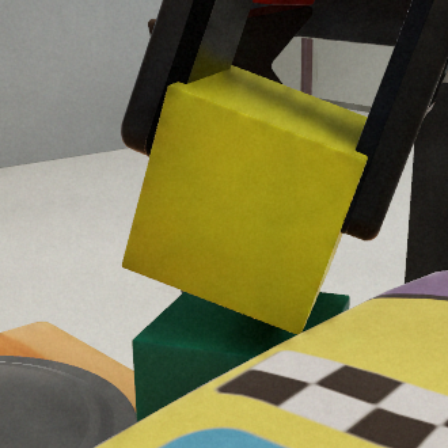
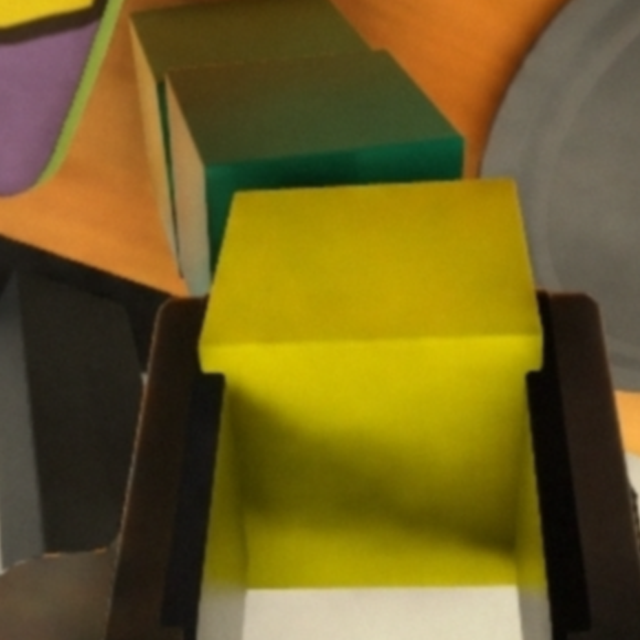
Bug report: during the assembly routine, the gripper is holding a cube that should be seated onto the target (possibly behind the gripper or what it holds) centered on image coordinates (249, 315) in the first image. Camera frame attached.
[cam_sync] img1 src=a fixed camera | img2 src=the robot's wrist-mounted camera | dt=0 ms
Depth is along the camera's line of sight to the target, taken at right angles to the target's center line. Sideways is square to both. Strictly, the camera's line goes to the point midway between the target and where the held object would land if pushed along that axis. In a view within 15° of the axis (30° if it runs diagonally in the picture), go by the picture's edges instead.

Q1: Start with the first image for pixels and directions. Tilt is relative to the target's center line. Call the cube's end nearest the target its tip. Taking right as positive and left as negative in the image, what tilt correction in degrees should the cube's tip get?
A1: 17°
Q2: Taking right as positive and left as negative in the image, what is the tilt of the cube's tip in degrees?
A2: -17°
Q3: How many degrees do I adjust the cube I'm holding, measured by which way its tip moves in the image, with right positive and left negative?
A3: 17°
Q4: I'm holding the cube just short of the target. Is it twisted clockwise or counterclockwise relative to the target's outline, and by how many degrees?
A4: Counterclockwise, 4 degrees.
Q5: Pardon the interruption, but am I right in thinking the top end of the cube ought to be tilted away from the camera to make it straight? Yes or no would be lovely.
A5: Yes
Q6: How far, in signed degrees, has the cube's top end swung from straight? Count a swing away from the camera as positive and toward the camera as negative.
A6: -5°
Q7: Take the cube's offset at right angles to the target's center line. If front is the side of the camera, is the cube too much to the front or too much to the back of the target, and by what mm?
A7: Too much to the back, 1.1 mm.
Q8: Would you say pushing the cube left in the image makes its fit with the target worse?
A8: Yes
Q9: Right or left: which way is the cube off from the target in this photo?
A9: It's off to the left.
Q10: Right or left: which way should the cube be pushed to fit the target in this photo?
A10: It should be pushed to the right.
